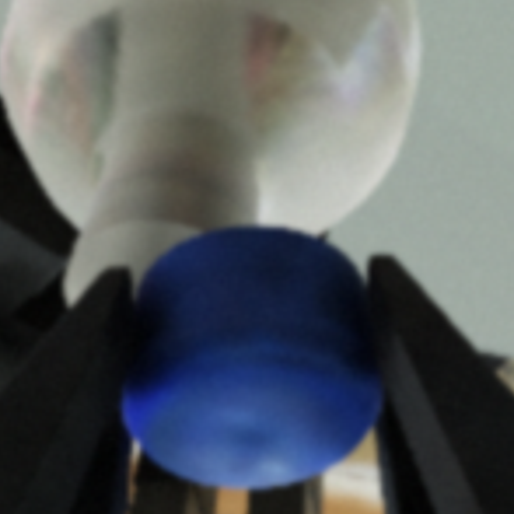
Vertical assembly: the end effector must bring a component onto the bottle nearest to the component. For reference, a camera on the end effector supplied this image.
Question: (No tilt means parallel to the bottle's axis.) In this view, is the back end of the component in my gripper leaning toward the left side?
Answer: No
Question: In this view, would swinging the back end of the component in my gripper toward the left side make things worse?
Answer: No
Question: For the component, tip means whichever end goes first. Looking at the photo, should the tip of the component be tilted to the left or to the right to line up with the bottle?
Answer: To the right.
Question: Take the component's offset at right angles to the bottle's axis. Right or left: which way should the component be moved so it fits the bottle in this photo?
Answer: left
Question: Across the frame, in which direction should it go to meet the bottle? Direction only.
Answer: left
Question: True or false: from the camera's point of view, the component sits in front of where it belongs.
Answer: True
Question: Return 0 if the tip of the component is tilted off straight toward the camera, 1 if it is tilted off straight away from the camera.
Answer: 0
